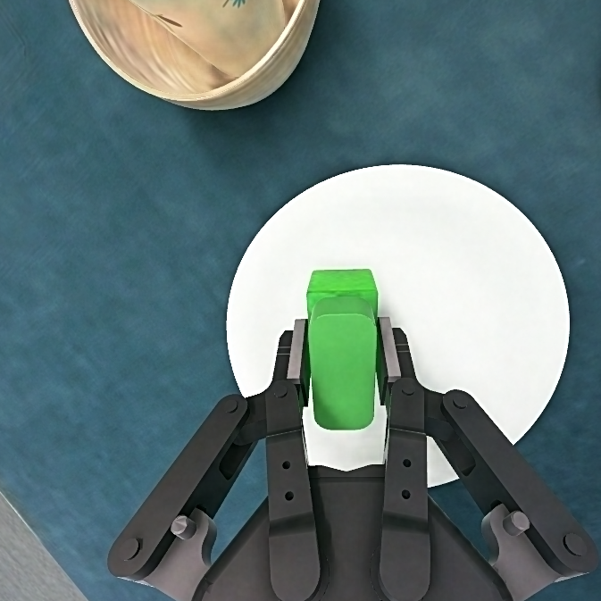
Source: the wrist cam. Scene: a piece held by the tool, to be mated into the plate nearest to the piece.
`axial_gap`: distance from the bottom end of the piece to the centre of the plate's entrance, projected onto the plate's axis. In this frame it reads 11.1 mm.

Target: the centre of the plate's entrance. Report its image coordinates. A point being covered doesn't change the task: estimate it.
(382, 347)
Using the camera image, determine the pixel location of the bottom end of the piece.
(342, 322)
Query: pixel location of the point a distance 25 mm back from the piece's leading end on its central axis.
(342, 342)
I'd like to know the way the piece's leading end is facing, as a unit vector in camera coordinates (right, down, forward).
[0.02, -0.44, 0.90]
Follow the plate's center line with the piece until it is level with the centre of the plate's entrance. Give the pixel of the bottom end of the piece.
(345, 318)
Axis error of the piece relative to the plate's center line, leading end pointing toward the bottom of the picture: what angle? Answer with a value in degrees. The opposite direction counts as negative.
-13
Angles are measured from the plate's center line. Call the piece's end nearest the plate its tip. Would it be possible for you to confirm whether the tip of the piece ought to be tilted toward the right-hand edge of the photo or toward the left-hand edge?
It ought to be tilted toward the right-hand edge.
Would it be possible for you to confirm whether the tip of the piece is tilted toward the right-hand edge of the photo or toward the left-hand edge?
It is tilted toward the left-hand edge.
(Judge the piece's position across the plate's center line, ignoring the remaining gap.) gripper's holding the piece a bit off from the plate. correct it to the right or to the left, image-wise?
to the right
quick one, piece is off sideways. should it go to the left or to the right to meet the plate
to the right
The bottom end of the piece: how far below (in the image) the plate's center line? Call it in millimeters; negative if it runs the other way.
-17.6
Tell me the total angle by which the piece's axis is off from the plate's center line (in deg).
16
